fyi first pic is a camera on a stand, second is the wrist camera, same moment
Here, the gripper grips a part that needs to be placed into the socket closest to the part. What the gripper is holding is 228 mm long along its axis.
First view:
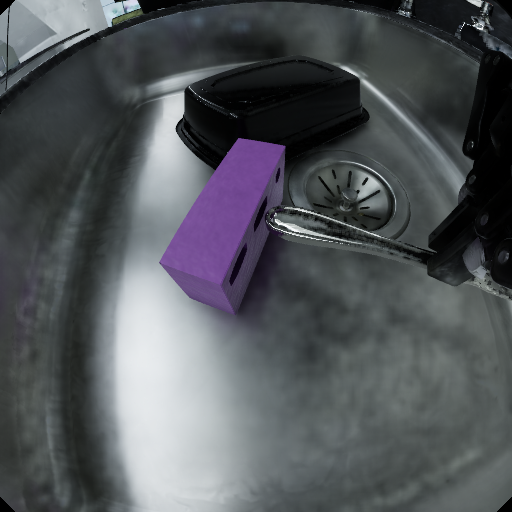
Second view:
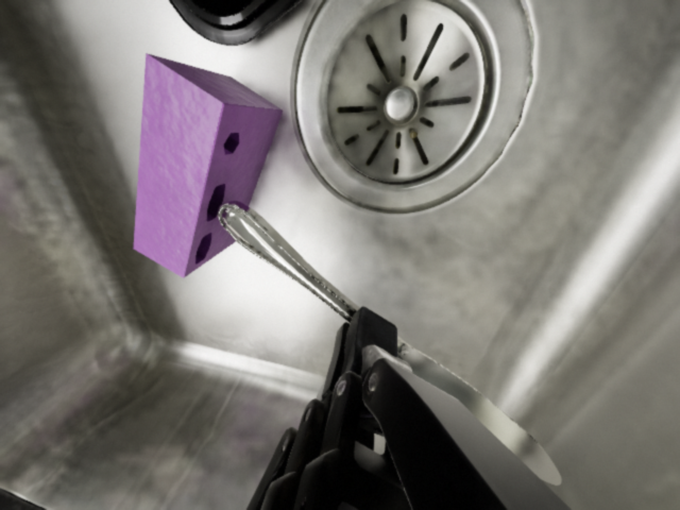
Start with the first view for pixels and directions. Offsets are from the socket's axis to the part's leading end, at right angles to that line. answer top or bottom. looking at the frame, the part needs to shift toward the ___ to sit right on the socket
top

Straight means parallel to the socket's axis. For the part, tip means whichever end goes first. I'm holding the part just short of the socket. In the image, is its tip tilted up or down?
Down

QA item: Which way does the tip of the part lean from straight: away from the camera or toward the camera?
The tip leans 8° away from the camera.

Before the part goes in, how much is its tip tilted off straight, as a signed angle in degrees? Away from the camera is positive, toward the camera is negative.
+8°
